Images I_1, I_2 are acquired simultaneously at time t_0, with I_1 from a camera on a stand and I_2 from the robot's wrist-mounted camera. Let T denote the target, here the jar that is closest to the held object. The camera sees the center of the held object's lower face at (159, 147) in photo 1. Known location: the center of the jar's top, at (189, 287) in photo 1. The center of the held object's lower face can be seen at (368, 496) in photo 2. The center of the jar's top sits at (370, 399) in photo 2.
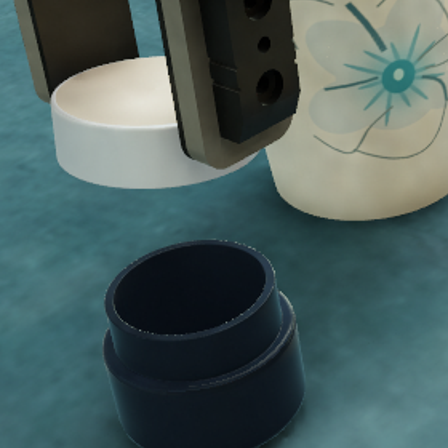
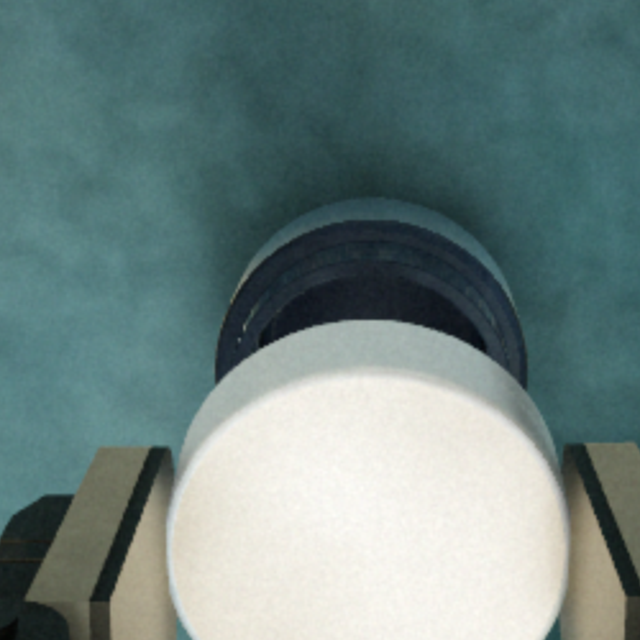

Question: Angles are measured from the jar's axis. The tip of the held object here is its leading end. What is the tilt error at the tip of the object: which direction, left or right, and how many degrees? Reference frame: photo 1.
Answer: Left, 6.6°
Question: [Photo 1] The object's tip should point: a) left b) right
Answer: b
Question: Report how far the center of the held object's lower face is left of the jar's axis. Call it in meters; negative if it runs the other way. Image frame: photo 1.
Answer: 0.000
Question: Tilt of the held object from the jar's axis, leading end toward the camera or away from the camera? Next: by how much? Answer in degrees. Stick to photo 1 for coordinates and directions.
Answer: Toward, 5.7°
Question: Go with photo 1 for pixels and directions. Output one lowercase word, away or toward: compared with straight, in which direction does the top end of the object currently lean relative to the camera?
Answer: away
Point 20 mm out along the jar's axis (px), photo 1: (172, 206)
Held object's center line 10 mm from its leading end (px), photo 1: (155, 99)
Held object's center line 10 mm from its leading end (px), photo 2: (368, 546)
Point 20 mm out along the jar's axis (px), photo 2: (367, 451)
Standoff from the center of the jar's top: 0.033 m
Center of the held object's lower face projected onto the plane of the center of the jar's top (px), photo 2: (372, 401)
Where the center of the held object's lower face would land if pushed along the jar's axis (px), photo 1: (189, 286)
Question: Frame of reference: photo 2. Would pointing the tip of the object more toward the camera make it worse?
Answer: Yes
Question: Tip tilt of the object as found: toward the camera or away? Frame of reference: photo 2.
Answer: As found, the tip is tilted 8.6° toward the camera.
